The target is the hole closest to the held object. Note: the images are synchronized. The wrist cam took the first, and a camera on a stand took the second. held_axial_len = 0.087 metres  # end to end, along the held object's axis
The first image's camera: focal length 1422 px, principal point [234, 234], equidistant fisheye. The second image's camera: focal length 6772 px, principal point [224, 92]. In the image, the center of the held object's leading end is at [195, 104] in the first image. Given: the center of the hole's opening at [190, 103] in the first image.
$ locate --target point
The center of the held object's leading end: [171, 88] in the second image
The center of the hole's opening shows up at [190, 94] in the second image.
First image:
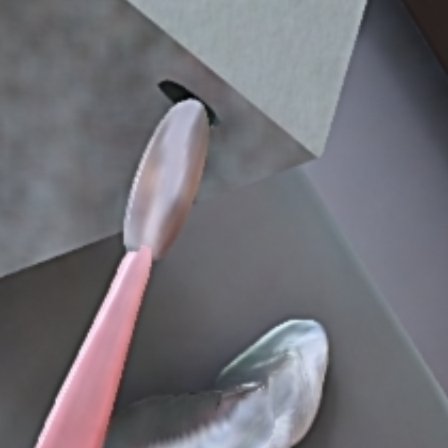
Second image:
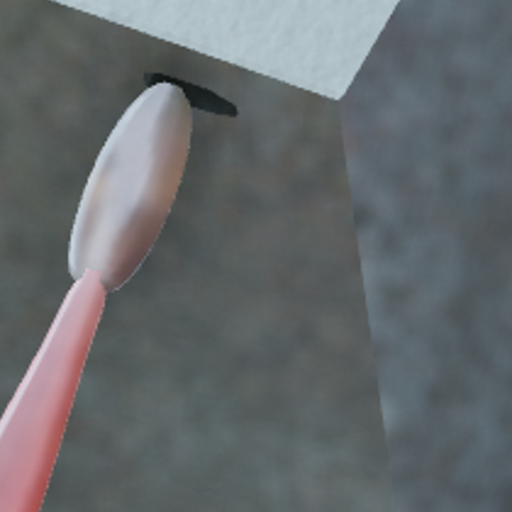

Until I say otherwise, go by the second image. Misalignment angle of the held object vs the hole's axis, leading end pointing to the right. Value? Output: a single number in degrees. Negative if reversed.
-8
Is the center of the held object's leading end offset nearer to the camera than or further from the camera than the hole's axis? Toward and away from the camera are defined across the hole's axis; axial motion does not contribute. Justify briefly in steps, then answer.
The second image: leading end at [171, 88], hole at [190, 94]
The first image: leading end at [195, 104], hole at [190, 103]
Let g be the gap along the axis, d the offset away from the second image's camera, and s the offset to the right in the second image
s ≈ -1.4 mm
In the second image it looks 0.3 mm out along the axis: 0.87 g + 0.49 d = 0.3
In the first image it looks 0.5 mm across the axis (right is positive): -0.8 d + 0.59 s = 0.5
Solving: g = 1.3 mm, d = -1.7 mm
Answer: Nearer
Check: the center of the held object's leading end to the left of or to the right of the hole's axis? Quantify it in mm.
1.4 mm left
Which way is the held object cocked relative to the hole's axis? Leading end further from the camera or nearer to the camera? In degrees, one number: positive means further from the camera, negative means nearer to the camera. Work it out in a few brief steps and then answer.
If it were straight, the held object would be seen about 61° from end-on
It's seen about 68° from end-on
Its back end leans 68 - 61 = 7° further from the camera, so its leading end points nearer to the camera
Answer: -7
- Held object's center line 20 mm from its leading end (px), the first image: [126, 290]
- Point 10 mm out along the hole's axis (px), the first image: [160, 185]
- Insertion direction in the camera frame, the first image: [0.26, -0.82, 0.51]
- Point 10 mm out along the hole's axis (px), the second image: [127, 199]
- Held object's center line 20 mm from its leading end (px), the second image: [73, 329]
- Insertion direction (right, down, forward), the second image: [0.45, -0.75, 0.49]
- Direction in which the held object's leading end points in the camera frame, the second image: [0.35, -0.86, 0.38]
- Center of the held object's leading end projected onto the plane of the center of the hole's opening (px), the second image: [179, 75]
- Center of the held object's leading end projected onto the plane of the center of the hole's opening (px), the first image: [199, 94]
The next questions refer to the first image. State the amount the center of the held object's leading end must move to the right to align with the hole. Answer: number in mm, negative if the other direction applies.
-0.5
